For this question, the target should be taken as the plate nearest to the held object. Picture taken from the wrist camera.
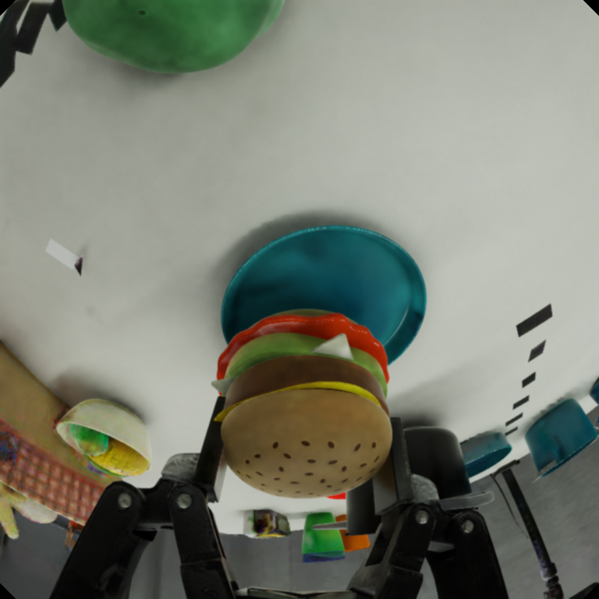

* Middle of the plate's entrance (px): [327, 326]
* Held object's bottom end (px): [305, 365]
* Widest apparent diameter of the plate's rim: 202 px
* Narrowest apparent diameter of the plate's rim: 155 px
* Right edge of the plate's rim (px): [423, 310]
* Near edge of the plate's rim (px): [316, 230]
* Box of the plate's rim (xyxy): [224, 229, 424, 388]
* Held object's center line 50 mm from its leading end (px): [308, 458]
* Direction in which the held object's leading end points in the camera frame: [-0.01, -0.53, 0.85]
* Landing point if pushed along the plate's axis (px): [303, 354]
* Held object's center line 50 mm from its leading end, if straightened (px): [314, 461]
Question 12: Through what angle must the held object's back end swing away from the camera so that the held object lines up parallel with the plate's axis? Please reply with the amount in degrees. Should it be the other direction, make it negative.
4.2
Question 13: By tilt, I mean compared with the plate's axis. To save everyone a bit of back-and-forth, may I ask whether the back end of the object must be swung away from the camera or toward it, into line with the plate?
Away
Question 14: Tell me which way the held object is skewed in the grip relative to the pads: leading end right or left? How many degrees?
Left, 3.3°
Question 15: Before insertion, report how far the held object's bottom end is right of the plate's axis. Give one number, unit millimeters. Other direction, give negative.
-13.5
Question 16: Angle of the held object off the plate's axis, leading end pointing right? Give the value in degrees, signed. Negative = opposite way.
2.2
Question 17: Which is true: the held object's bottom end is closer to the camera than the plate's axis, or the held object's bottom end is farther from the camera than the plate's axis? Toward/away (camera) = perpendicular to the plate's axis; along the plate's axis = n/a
Farther
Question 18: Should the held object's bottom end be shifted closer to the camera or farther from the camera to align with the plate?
Closer
